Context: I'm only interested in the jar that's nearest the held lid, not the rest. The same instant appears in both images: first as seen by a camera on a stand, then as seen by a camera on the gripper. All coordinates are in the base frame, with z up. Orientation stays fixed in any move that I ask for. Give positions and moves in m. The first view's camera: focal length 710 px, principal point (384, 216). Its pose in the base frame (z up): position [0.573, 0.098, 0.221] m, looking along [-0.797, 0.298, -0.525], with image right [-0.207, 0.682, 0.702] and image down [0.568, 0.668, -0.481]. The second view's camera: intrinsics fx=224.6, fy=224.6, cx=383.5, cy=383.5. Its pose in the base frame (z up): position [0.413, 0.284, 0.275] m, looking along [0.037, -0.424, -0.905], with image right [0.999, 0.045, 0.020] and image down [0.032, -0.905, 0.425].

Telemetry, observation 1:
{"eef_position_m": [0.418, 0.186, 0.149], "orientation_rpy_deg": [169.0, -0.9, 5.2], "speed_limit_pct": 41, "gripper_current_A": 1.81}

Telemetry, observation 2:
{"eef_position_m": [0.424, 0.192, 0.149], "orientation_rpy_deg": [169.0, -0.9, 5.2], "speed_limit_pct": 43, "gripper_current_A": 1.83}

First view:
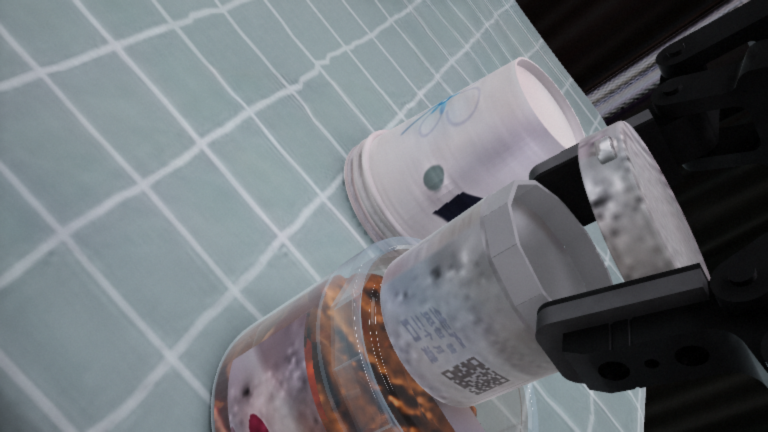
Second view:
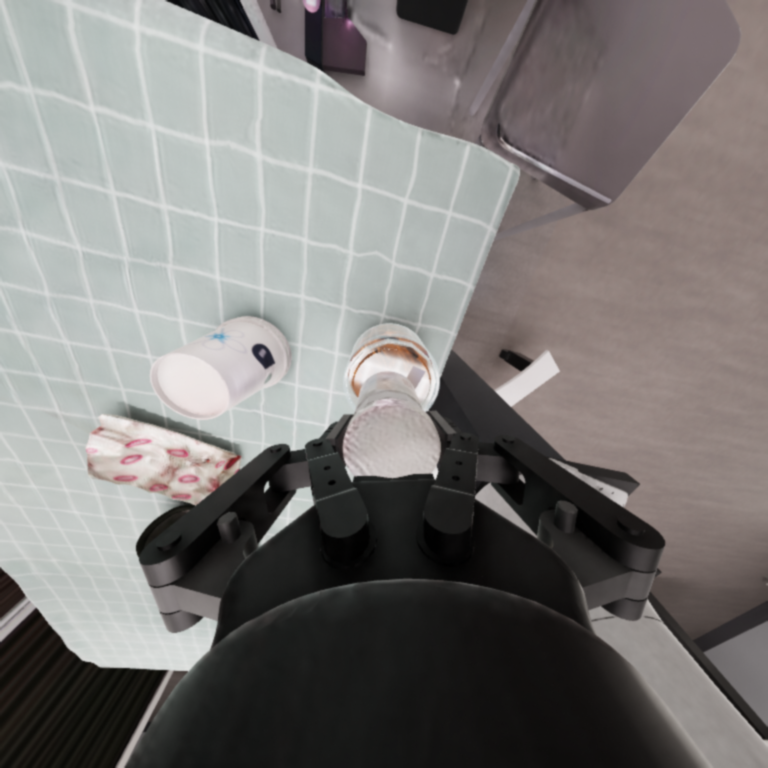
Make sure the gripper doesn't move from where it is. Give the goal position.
[0.424, 0.192, 0.149]

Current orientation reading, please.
[169.0, -0.9, 5.2]
